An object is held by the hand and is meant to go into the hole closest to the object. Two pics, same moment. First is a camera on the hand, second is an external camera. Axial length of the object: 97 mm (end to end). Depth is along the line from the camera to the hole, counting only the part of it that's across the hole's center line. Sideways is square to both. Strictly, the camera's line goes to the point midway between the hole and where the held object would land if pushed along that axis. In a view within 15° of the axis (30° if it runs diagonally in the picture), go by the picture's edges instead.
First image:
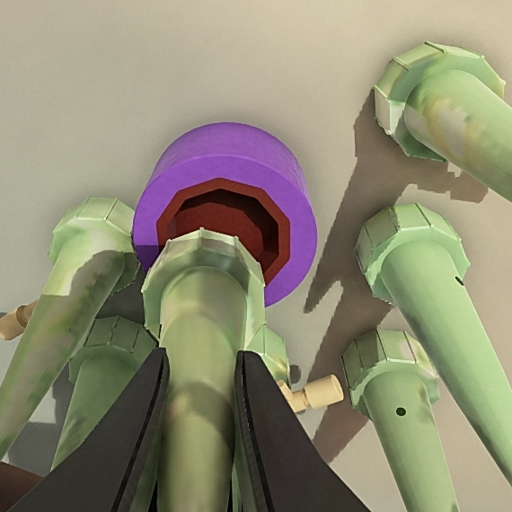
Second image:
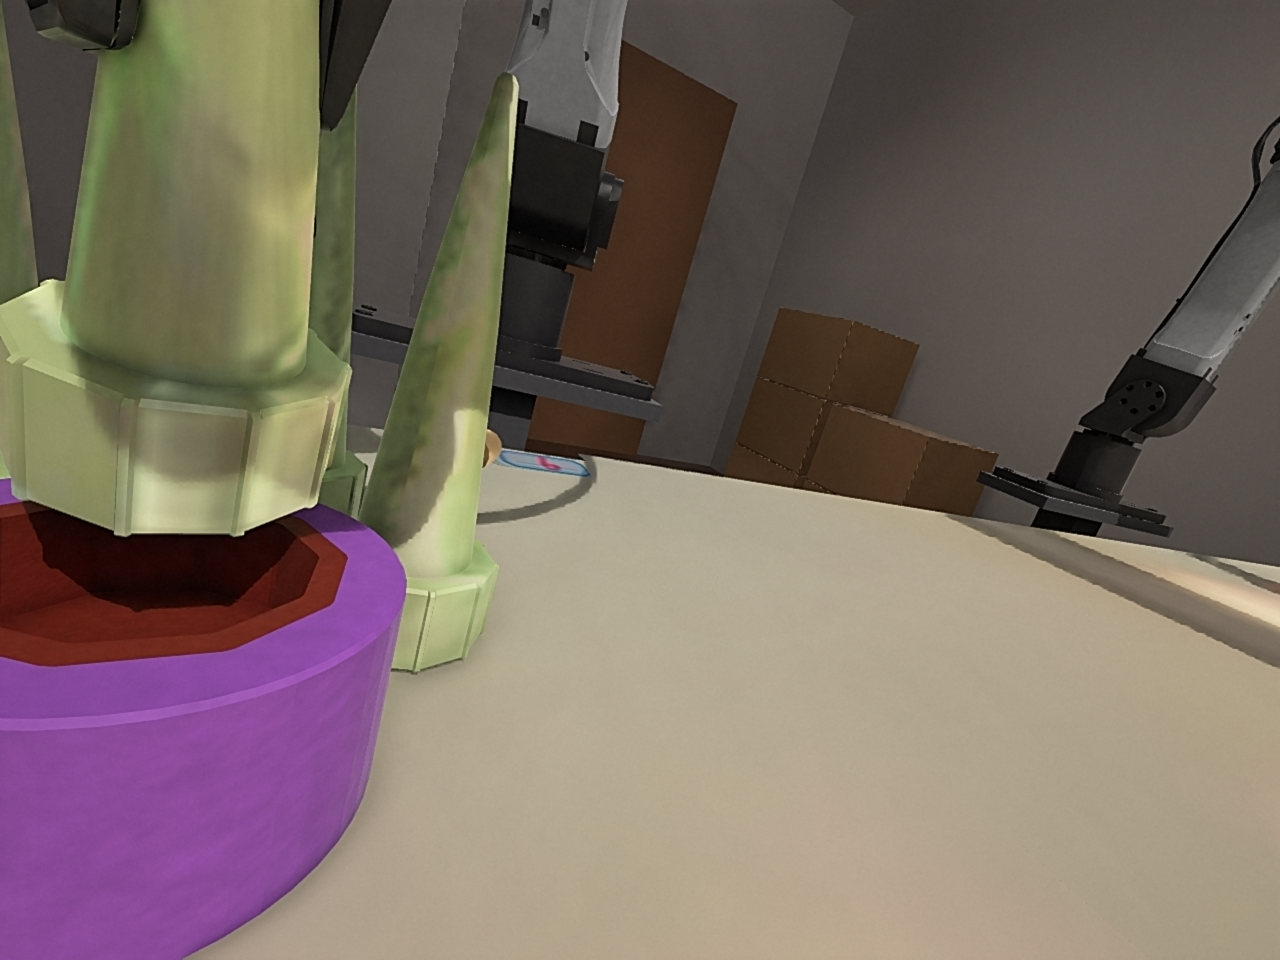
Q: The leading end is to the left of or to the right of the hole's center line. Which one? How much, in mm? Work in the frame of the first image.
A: 3.5 mm left
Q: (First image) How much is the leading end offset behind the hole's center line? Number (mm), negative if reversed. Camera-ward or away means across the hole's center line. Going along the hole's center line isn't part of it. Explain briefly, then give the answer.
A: The first image: leading end at [205, 282], hole at [223, 240]
The second image: leading end at [183, 457], hole at [152, 558]
Let g be the gap along the axis, d the offset away from the first image's camera, and s the offset to the right in the first image
s ≈ -3.5 mm
In the first image it looks 12.1 mm out along the axis: 0.52 g + 0.86 d + 0.02 s = 12.1
In the second image it looks 12.1 mm out along the axis: 0.89 g + 0.45 d - 0.07 s = 12.1
Solving: g = 8.9 mm, d = 8.8 mm
=> +8.8
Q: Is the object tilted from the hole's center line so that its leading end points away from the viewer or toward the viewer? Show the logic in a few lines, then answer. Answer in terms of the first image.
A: Leading end at [205, 282]
50 mm back along its center line: [199, 392]
If it were straight, that would be at [181, 443]
The difference has a component of 46.8 px toward the viewer
At about 3.95 px/mm, that's 46.8 / 3.95 = 11.8 mm
Its rear end leans asin(11.8 / 50) = 14° that way, so its leading end points away from the viewer
=> Away
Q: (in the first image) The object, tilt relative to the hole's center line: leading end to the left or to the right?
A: Left
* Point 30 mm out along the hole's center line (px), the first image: [216, 307]
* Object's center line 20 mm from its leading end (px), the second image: [198, 301]
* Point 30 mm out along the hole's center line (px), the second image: [175, 284]
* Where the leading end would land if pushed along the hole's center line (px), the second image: [177, 523]
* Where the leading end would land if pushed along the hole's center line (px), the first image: [207, 265]
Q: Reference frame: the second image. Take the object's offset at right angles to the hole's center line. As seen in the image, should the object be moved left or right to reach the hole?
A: Left
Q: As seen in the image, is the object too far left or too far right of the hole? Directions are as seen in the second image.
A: Too far right
